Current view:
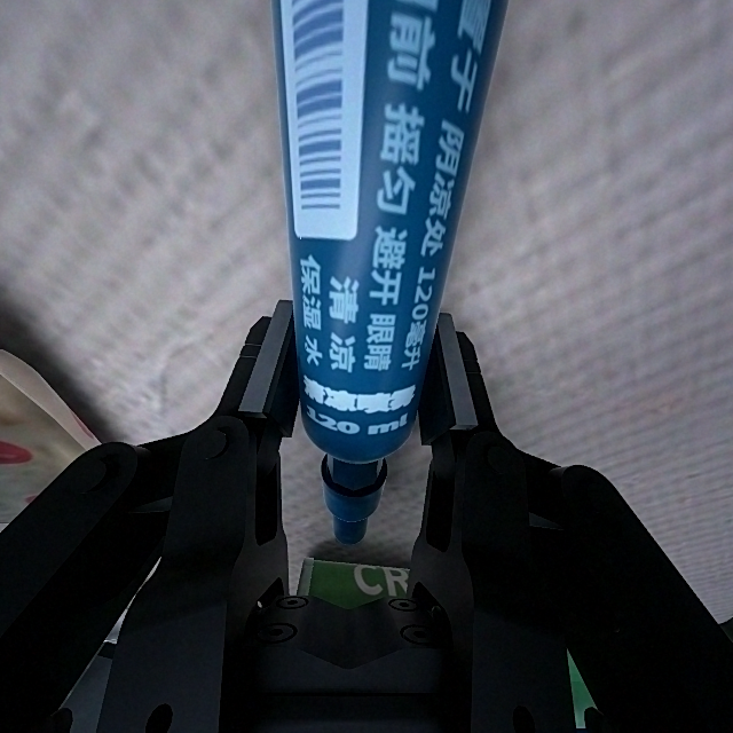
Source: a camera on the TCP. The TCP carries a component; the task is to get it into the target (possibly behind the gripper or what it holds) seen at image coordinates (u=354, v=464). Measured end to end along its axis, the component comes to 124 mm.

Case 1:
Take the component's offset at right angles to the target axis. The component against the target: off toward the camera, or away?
toward the camera

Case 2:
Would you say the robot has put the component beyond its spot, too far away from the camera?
No

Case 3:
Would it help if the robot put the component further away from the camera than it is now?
Yes
